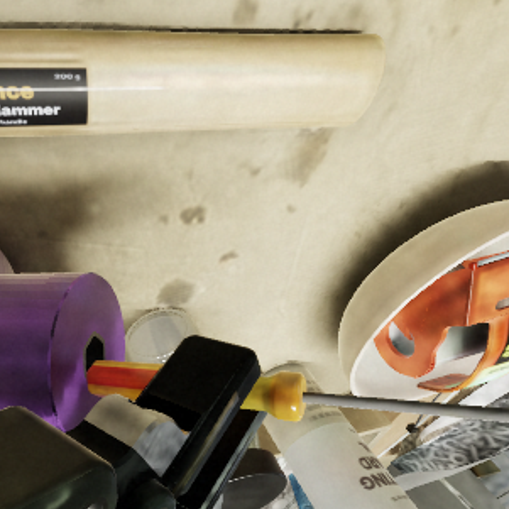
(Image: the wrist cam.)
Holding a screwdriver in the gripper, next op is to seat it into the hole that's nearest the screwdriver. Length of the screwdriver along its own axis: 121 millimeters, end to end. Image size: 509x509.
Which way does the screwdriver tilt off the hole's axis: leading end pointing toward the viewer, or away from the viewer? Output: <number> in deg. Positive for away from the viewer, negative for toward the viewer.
14
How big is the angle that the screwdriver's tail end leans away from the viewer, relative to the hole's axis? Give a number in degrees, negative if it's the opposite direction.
-14
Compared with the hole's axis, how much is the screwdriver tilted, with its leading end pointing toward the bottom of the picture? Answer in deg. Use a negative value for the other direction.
0
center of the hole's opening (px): (95, 358)
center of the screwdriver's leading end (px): (96, 378)
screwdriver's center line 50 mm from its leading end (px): (255, 393)
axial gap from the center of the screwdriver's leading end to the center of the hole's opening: 1.8 mm
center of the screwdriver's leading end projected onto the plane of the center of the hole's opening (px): (91, 377)
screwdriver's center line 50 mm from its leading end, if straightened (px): (262, 393)
